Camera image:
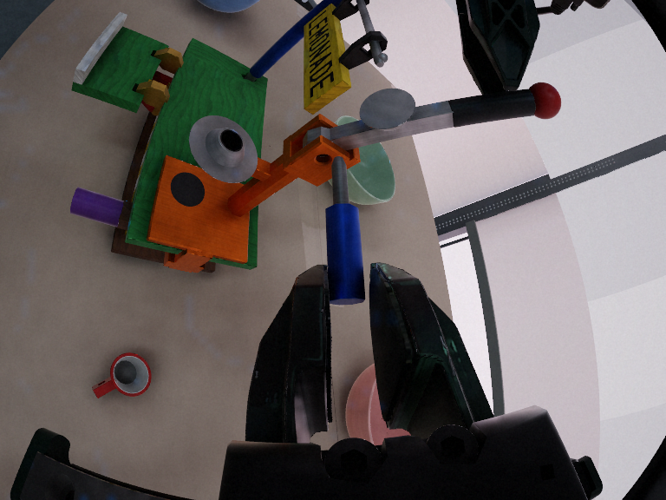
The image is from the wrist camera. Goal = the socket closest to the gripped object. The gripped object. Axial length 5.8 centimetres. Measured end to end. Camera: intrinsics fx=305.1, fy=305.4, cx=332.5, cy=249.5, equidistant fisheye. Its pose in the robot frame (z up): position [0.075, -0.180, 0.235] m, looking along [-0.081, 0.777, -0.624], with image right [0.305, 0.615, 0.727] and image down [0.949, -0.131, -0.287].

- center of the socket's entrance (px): (323,159)
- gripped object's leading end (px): (338,158)
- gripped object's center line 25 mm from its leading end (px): (341,212)
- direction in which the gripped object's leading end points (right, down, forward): [-0.04, -0.94, 0.34]
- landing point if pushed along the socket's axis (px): (337,145)
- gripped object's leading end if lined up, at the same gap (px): (323,171)
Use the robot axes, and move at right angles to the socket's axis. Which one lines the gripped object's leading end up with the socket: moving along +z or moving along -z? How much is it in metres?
0.011 m -z
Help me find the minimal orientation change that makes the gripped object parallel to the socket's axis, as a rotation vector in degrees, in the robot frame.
[0, 0, 1]
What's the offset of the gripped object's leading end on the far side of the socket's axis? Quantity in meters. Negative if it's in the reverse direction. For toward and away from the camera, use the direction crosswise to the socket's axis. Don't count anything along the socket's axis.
-0.009
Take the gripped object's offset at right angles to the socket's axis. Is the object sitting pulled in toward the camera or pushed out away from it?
Pulled in toward the camera, 9 mm.
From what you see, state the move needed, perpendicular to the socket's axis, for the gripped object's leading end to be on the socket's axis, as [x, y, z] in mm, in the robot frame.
[0.7, 2.5, -10.9]
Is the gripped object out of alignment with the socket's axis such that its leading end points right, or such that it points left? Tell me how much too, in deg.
1° right
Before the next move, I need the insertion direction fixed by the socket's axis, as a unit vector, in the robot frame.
[-0.94, 0.35, 0.02]
